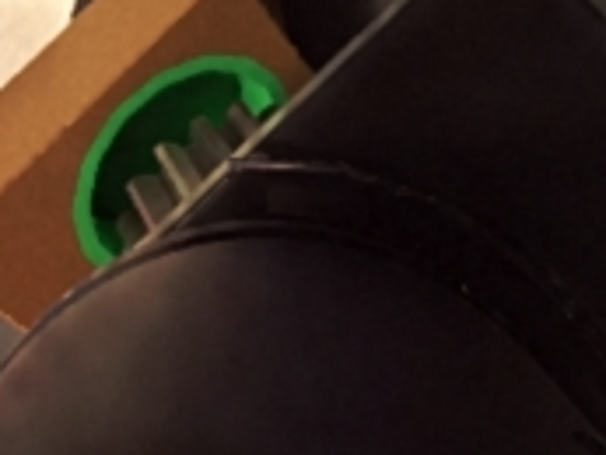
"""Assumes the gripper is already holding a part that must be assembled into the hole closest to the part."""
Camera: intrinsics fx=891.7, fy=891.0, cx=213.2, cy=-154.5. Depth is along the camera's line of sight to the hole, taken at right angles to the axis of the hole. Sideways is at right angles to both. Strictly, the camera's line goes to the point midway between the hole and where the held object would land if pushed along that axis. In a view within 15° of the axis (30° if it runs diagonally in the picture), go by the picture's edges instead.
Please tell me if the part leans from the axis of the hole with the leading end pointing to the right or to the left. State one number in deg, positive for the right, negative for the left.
7
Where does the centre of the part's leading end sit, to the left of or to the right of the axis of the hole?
right
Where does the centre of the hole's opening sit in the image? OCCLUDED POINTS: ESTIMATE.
(191, 170)
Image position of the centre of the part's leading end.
(218, 190)
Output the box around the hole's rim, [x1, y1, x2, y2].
[90, 71, 280, 268]
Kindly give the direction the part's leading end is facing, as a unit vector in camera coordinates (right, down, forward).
[-0.44, -0.38, 0.81]
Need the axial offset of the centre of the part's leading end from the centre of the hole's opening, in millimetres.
7.0 mm
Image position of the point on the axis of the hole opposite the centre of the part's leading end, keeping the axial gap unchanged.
(209, 190)
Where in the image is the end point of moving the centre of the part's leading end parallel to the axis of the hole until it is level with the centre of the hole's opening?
(200, 170)
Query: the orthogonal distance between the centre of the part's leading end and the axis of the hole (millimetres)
2.3 mm
